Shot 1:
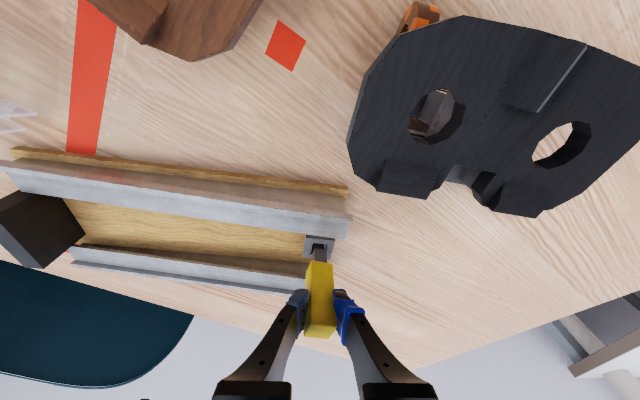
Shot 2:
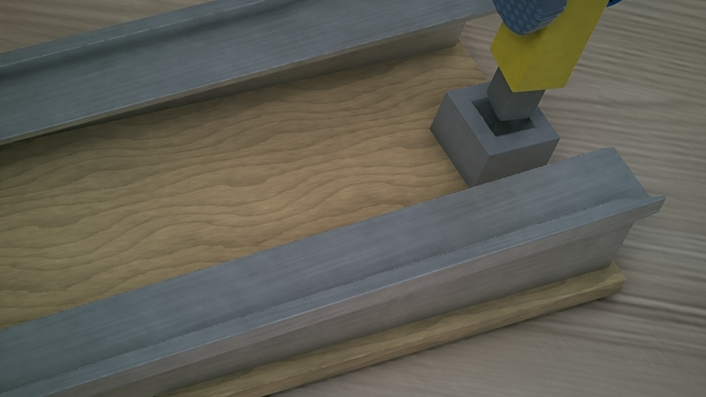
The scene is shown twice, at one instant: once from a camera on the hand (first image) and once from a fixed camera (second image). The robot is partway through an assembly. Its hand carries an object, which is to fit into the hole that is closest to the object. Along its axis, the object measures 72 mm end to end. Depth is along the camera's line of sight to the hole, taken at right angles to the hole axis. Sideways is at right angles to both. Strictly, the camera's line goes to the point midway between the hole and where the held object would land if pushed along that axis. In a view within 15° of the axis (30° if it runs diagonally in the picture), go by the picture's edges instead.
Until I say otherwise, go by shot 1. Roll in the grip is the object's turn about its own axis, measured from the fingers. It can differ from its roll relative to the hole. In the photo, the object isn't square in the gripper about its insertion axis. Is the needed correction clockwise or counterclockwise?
Counterclockwise

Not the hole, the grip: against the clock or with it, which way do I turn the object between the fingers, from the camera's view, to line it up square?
against

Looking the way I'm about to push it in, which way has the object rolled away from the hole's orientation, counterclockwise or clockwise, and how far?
Clockwise, 8°.
